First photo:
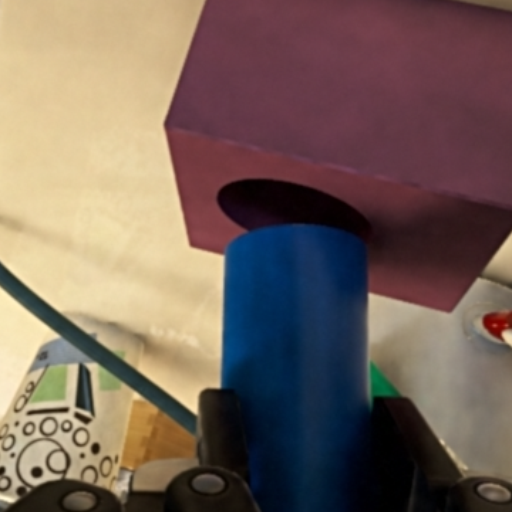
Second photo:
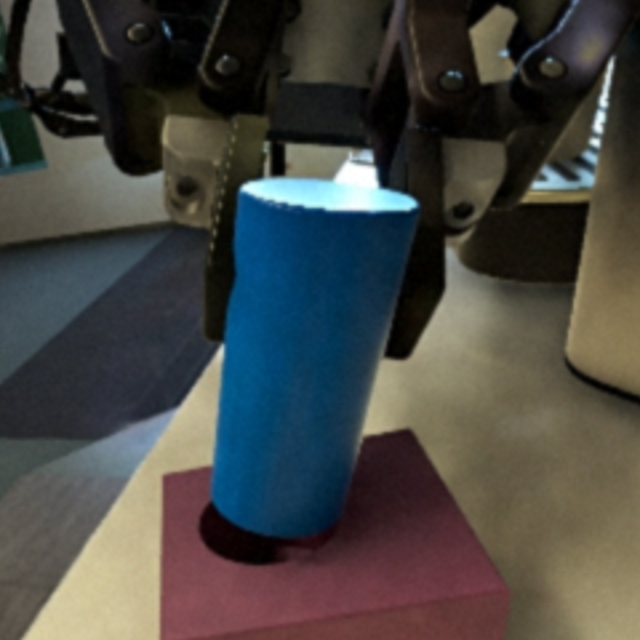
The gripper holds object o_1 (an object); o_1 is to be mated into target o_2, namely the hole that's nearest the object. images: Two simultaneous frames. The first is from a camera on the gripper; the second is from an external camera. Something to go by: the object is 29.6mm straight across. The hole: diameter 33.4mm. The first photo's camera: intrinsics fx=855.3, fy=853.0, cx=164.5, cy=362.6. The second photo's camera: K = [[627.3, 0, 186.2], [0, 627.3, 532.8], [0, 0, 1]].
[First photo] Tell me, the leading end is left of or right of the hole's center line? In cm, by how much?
Right, 0.23 cm
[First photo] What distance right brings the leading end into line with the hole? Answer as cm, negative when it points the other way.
-0.23
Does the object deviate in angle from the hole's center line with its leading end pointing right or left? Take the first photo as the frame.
Left
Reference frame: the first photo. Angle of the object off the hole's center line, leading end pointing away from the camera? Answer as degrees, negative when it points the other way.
2
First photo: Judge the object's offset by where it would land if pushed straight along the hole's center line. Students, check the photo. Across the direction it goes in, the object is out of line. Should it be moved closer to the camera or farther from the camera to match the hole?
Closer
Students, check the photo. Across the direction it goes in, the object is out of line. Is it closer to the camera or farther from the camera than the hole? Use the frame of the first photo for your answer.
Farther
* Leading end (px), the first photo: x=295, y=251
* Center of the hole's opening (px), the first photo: x=293, y=218
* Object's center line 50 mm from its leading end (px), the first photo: x=293, y=490
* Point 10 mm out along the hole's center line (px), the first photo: x=280, y=261
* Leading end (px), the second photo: x=276, y=498
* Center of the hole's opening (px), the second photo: x=269, y=516
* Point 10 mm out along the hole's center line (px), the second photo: x=263, y=481
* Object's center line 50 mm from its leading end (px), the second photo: x=317, y=262
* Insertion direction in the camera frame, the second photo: [0.21, 0.76, 0.61]
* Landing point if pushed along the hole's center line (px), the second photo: x=279, y=519
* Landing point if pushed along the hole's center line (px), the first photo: x=302, y=224
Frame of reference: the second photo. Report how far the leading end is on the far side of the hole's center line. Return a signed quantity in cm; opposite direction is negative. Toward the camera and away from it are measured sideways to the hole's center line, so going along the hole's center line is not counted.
-0.21
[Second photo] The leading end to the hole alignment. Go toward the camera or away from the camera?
Away
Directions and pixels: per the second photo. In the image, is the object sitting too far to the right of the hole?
Yes
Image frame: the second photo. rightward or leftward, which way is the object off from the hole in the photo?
rightward
